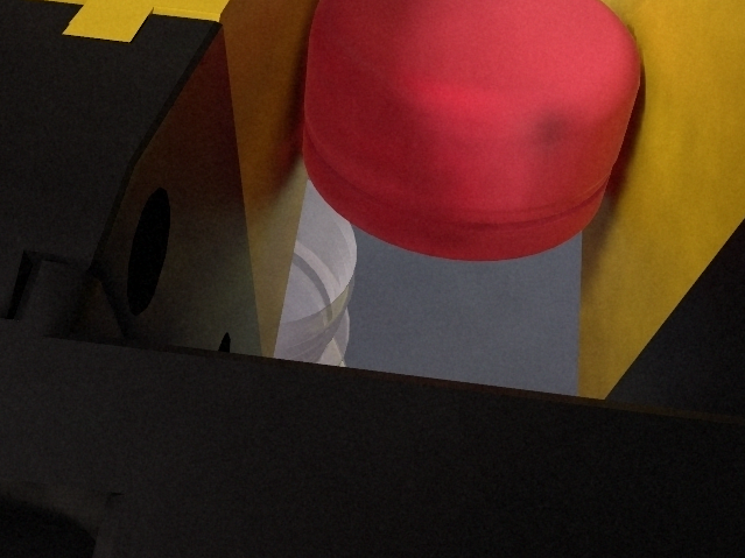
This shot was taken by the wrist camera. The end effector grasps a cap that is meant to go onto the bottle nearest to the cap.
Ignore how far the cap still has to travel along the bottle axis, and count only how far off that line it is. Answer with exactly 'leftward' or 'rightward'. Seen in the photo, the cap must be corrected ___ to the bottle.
leftward
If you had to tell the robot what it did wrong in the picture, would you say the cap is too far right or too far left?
I'd say it's too far right.
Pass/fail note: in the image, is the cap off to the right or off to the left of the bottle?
Off to the right
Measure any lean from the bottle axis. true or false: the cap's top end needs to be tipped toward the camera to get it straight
true
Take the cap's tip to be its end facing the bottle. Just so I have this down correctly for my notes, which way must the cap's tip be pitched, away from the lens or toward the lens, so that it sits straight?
Away
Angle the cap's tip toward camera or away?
away
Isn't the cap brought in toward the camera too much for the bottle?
Yes
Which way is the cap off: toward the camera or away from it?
Toward the camera, 4.9 mm.
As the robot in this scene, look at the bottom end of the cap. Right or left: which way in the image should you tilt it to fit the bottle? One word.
left
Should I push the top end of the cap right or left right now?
Right
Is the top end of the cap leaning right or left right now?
Left
